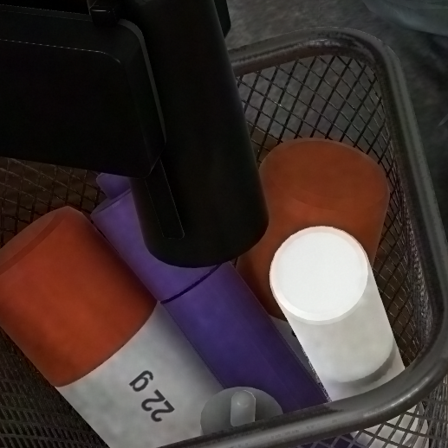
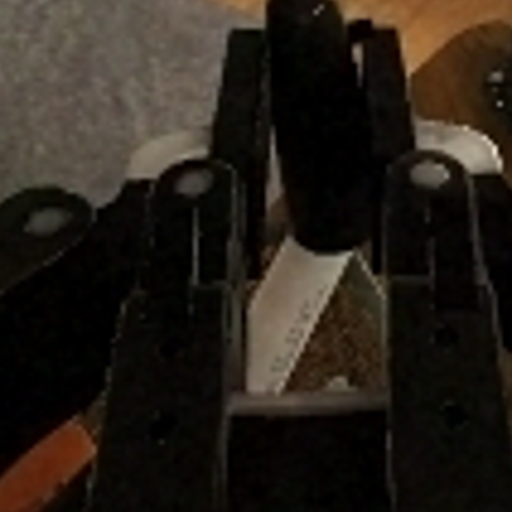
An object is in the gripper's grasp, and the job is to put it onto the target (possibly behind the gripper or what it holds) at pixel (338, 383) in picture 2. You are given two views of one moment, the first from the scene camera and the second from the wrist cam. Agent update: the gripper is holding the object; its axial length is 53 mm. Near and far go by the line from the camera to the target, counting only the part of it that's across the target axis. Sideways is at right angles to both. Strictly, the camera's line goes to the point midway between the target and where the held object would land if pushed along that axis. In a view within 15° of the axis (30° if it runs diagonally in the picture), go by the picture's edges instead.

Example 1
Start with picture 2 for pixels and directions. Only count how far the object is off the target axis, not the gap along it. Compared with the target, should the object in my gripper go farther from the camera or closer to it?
It should go closer to the camera.

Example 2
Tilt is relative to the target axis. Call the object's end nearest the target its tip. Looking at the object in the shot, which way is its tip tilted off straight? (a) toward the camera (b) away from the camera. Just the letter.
a

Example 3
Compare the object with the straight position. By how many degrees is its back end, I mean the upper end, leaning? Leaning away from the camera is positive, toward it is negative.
+4.6°

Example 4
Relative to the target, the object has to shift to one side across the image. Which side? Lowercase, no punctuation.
right

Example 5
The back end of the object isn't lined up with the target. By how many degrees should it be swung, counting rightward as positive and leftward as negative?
+7.8°
